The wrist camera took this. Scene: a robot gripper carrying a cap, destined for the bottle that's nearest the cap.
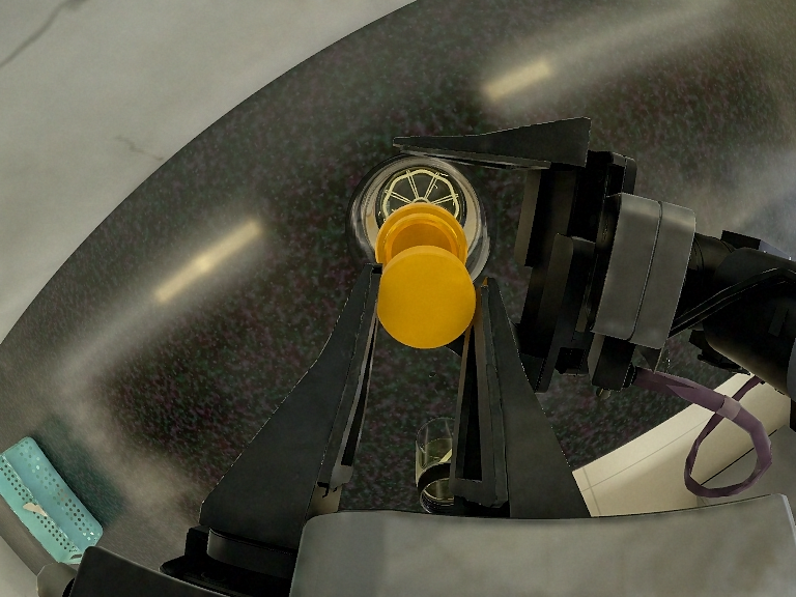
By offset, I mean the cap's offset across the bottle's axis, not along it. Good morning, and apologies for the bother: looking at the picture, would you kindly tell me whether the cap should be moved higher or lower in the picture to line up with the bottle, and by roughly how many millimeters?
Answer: Higher, by 10.6 mm
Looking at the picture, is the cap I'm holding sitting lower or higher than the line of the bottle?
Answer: lower
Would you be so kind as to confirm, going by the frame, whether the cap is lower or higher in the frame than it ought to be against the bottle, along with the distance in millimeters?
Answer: Lower, 10.6 mm
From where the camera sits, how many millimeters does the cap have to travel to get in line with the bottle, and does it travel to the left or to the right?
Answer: 1.3 mm, to the left
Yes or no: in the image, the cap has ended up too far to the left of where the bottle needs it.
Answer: No
